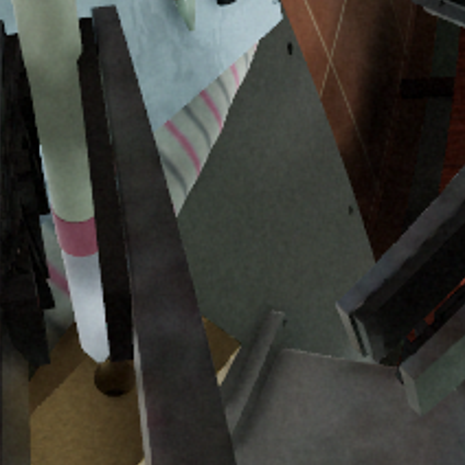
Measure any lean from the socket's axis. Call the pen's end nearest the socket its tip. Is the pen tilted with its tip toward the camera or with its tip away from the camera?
It's tilted 7° with its tip toward the camera.

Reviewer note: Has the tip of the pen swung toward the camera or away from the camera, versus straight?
The tip has swung 7° toward the camera.

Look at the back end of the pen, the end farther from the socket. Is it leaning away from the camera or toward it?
Away

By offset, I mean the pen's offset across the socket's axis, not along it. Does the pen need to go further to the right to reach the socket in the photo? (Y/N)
Y

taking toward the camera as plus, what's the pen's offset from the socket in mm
-5.7 mm
